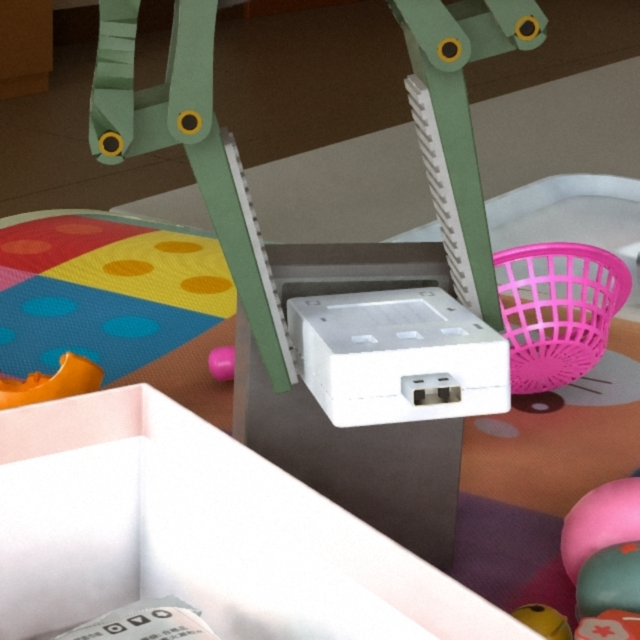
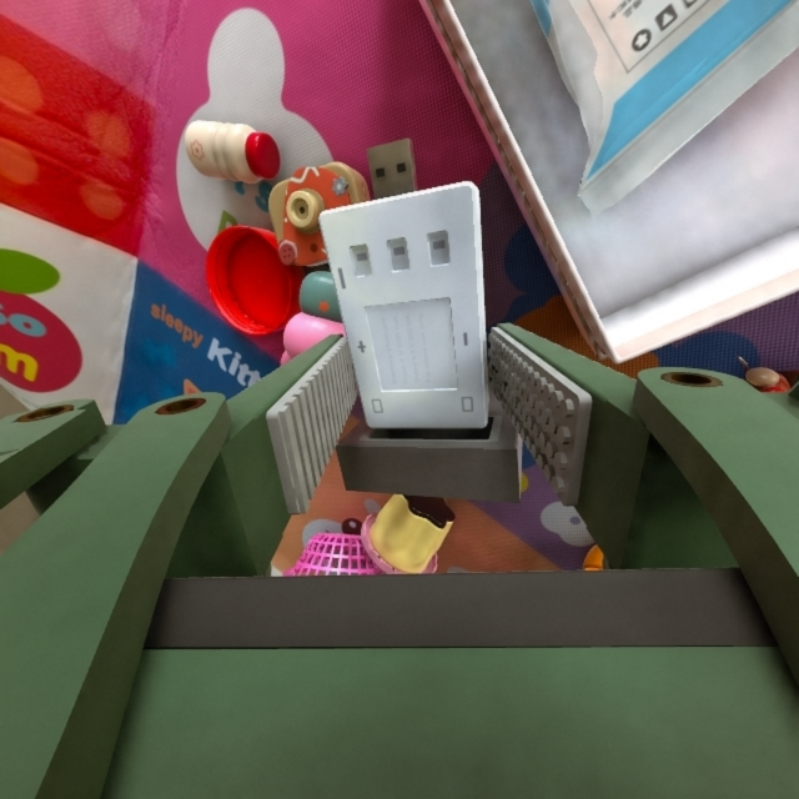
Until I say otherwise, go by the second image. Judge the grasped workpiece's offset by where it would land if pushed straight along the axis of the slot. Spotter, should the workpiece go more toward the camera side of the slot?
Yes

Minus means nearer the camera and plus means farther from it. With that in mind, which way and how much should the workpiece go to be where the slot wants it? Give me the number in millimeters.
-2 mm

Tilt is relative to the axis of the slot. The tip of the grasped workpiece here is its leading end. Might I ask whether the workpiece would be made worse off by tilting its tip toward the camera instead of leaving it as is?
No

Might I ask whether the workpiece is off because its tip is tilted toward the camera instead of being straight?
No

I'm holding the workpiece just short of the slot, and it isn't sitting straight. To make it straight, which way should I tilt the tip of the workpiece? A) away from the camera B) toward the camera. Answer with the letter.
B

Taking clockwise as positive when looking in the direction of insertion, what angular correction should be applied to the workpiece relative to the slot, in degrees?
4°

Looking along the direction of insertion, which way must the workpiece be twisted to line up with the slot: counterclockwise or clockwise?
clockwise

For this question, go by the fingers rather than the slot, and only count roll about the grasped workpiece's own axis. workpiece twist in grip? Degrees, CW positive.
+13°

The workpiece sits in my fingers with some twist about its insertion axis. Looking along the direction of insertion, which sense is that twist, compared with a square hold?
Clockwise

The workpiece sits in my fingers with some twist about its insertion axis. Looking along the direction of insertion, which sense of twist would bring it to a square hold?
Counterclockwise
